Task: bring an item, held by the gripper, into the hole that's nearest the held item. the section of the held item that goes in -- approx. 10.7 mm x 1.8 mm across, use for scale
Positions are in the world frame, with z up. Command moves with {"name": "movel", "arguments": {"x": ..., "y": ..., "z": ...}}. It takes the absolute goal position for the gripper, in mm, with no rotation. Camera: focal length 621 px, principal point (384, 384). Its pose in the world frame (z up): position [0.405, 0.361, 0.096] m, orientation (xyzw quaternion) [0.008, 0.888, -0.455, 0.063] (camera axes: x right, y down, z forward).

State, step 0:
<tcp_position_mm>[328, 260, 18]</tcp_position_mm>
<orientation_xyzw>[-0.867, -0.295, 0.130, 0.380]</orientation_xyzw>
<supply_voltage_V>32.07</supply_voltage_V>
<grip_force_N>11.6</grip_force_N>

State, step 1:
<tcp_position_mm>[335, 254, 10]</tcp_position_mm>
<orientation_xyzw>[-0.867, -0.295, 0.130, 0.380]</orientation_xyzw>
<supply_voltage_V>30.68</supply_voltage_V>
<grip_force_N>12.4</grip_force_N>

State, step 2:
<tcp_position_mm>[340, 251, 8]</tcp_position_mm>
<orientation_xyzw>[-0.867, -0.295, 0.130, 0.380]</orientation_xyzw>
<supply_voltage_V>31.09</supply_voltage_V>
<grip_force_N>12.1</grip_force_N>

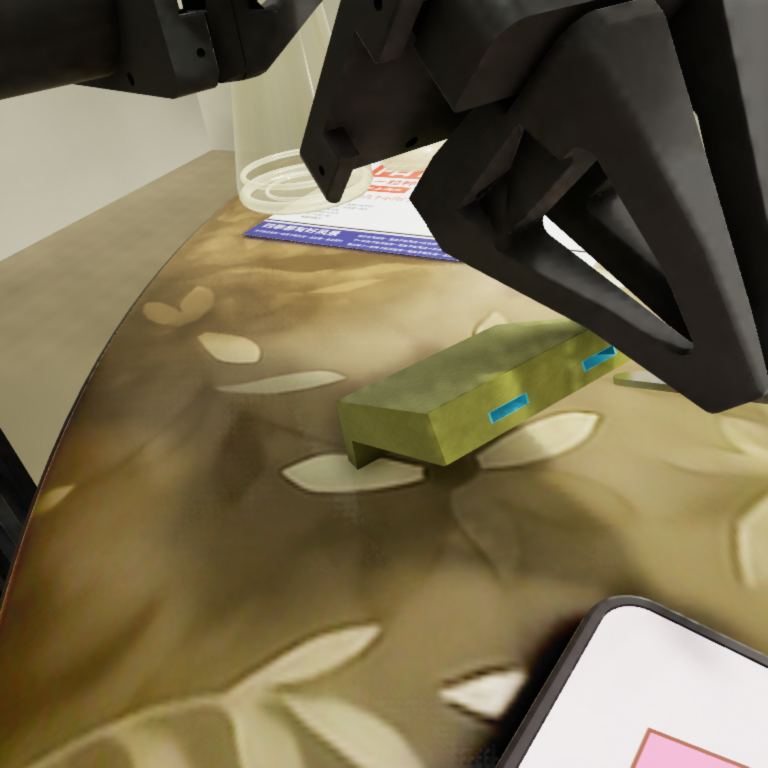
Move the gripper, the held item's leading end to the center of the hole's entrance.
{"name": "movel", "arguments": {"x": 344, "y": 245, "z": 10}}

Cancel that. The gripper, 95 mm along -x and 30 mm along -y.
{"name": "movel", "arguments": {"x": 245, "y": 221, "z": 8}}

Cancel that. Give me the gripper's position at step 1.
[335, 254, 10]
